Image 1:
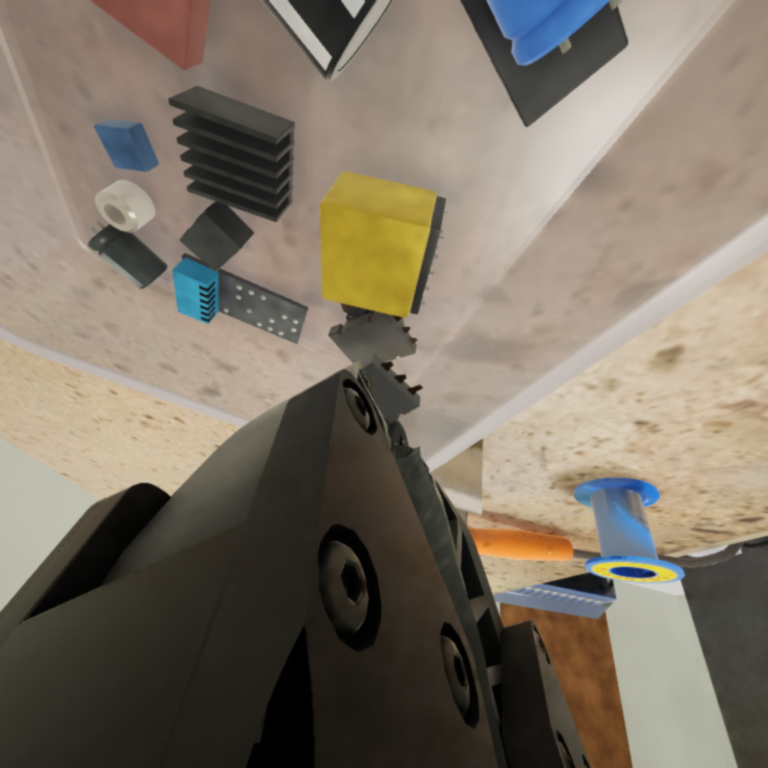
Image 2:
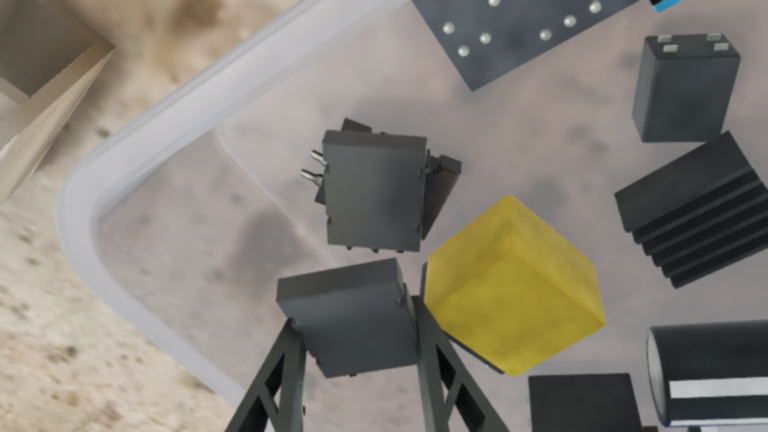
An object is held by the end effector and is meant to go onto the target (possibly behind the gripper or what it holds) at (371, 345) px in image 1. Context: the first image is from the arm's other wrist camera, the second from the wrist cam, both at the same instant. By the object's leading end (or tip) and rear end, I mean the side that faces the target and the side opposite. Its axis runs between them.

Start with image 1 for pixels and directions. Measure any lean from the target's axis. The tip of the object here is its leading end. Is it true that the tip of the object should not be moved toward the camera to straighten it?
No
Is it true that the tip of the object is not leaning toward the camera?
Yes
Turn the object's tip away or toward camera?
toward
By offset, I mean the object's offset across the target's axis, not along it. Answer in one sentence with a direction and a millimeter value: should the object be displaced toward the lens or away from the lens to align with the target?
It should be displaced 4.2 mm away from the lens.
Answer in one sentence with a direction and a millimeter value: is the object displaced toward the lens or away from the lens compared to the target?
It is displaced 4.2 mm toward the lens.
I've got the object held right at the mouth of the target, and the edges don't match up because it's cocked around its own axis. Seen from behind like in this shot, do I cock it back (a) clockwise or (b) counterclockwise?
a
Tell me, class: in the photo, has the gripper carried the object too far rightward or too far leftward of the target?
It has carried it too far rightward.
